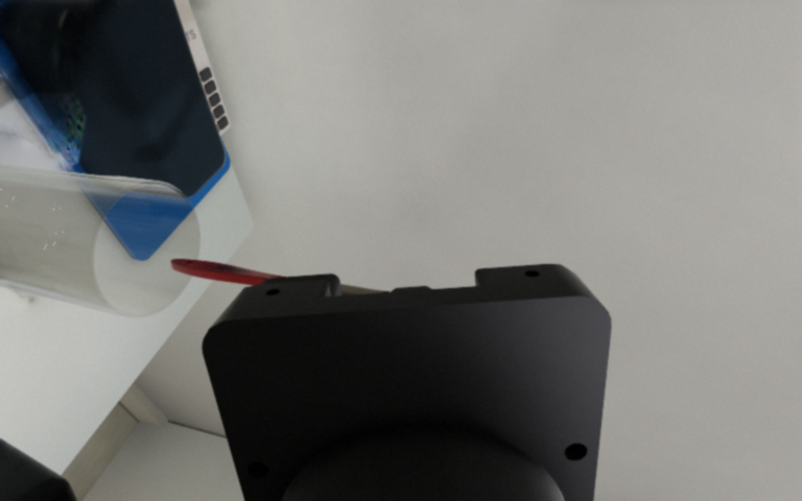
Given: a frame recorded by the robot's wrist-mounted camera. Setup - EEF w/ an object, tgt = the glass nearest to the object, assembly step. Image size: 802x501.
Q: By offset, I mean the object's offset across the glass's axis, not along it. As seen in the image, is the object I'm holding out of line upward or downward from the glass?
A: downward
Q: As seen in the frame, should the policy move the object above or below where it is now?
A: Above
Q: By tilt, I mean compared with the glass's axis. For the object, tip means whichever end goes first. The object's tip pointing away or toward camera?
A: away
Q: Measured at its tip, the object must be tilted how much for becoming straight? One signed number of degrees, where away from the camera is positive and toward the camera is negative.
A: -14°
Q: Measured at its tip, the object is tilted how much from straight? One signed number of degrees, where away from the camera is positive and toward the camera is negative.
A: +14°
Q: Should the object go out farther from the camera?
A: Yes
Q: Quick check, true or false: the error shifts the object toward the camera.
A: True
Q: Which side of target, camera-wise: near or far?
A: Near.
